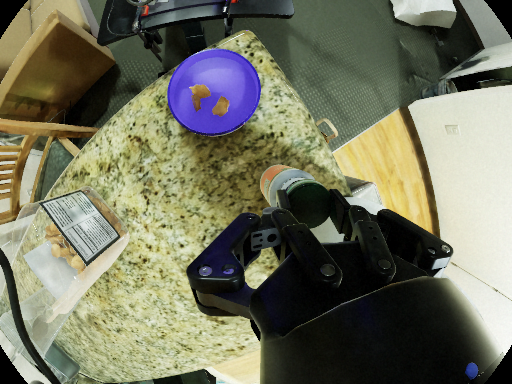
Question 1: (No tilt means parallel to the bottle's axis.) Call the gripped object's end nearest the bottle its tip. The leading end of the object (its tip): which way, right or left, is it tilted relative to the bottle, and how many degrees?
Right, 8°
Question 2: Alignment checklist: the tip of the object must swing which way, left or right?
left
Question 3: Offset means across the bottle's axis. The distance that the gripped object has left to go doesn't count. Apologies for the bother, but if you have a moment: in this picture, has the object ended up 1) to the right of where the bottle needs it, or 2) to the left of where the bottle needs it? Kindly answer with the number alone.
1
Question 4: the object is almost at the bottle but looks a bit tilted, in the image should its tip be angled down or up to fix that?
its tip should be angled down.
